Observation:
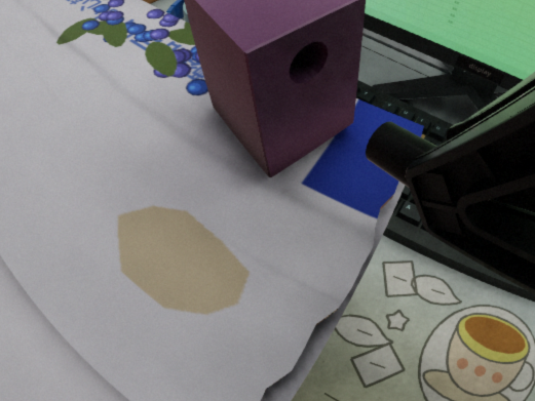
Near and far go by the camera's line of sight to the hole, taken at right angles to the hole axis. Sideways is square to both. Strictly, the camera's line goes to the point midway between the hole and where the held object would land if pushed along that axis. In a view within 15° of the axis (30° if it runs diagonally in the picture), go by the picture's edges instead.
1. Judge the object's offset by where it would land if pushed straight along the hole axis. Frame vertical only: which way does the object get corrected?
Toward the top
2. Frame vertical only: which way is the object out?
Toward the bottom
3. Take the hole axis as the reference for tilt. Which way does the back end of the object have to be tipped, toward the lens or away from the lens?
Away from the lens
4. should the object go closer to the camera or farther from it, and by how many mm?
closer to the camera, 3.2 mm
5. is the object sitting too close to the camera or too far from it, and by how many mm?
too far from the camera, 3.2 mm
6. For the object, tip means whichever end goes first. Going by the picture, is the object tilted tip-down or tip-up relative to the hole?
tip-down
